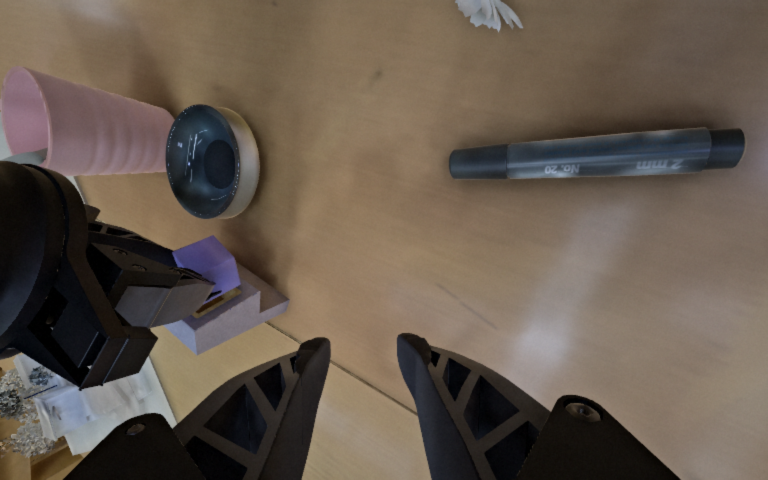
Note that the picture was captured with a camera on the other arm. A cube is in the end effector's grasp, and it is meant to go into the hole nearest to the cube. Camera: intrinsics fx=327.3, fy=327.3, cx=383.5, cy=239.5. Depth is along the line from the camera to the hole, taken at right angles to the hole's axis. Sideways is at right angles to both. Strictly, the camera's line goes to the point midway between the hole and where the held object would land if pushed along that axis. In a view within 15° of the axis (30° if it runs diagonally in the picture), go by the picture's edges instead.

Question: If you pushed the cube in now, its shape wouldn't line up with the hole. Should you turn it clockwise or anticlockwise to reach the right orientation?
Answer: Turn it anticlockwise.
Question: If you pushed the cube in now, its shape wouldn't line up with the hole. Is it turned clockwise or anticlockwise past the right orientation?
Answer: It's turned clockwise past it.
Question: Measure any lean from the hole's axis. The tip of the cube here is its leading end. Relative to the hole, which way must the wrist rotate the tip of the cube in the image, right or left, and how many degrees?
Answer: Left, 9 degrees
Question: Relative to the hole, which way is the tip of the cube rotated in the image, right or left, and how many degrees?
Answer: Right, 9 degrees
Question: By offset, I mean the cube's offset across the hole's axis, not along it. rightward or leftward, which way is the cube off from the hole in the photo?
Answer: rightward
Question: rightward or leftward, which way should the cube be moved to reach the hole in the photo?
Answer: leftward
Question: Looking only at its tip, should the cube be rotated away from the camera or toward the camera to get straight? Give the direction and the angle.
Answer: Toward the camera, 5°
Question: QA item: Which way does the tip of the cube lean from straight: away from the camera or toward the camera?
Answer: The tip leans 5° away from the camera.
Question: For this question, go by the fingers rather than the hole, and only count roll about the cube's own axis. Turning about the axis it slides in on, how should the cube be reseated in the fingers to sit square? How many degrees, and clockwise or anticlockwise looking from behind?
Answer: 10 degrees anticlockwise
